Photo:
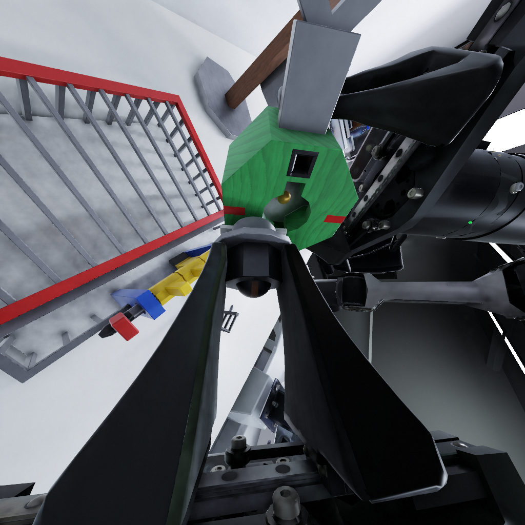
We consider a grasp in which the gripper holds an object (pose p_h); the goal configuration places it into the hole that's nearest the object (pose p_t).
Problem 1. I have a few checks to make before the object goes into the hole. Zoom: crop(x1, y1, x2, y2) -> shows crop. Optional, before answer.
crop(160, 170, 350, 360)
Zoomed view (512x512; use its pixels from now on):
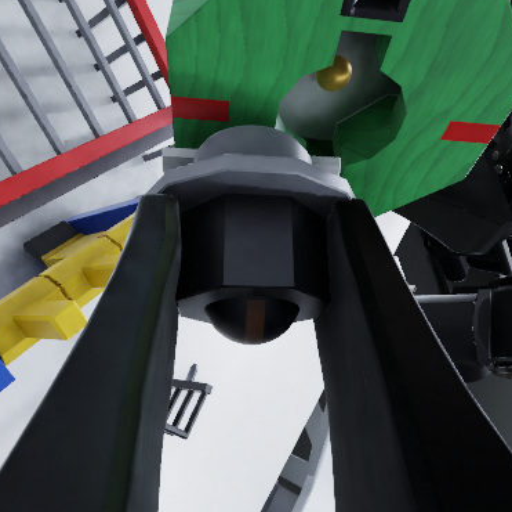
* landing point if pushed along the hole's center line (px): (252, 144)

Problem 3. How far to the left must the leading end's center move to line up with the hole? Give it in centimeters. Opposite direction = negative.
-1.8

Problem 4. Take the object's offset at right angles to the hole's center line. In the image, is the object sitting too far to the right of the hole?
No
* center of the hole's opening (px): (340, 120)

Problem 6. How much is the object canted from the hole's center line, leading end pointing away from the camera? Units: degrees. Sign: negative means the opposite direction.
-11

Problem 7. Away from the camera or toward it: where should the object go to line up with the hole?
Toward it
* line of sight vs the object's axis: 56°
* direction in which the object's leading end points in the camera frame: [-0.02, -0.92, 0.39]
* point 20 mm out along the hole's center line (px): (351, 198)
